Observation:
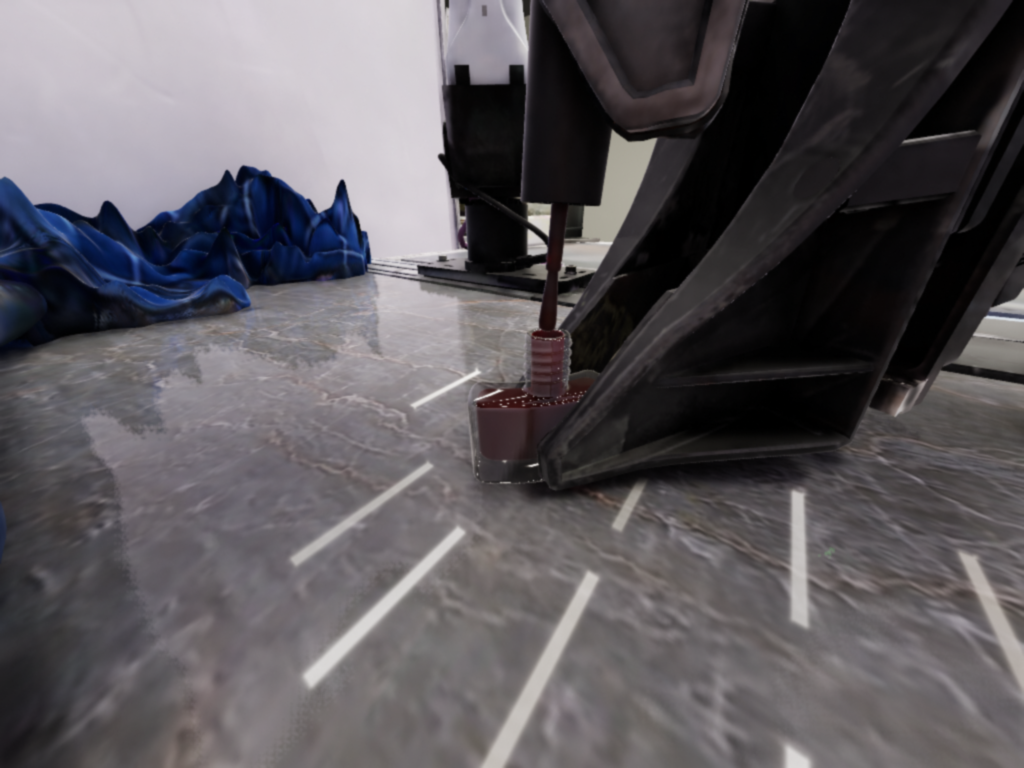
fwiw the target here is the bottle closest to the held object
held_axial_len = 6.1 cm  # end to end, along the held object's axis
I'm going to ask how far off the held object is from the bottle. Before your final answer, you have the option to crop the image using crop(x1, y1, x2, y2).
crop(410, 170, 660, 420)
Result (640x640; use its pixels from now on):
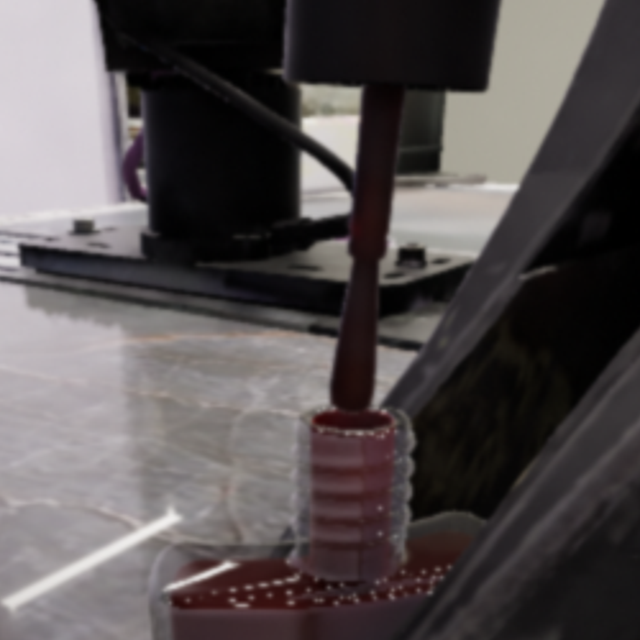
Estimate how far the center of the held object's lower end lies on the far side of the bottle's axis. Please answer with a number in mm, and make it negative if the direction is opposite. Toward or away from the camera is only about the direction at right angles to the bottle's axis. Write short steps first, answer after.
Lower end at [349, 408], bottle at [353, 419]
Gap along the axis ≈ 2.6 mm
Pushed straight in, it lands at [348, 436]
Its miss has a component of 16.9 px closer to the camera
Scale that way ≈ 3.64 px/mm
Offset = 16.9 / 3.64 = 4.6 mm
Answer: -4.6
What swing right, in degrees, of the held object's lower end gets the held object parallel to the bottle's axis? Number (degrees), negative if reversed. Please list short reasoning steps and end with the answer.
Lower end at [349, 408]
20 mm back along its center line: [375, 159]
If it were straight, that would be at [359, 159]
The difference has a component of 15.7 px right
At about 13.07 px/mm, that's 15.7 / 13.07 = 1.2 mm
Its rear end leans asin(1.2 / 20) = 3° that way, so its lower end points left
Answer: 3
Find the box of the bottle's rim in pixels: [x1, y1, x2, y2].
[314, 407, 391, 432]
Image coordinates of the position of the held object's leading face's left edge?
[327, 407]
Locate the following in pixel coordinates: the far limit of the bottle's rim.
[353, 407]
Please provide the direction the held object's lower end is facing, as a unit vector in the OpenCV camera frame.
[-0.05, 0.88, 0.47]
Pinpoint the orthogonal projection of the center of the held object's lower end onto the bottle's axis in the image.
[354, 393]
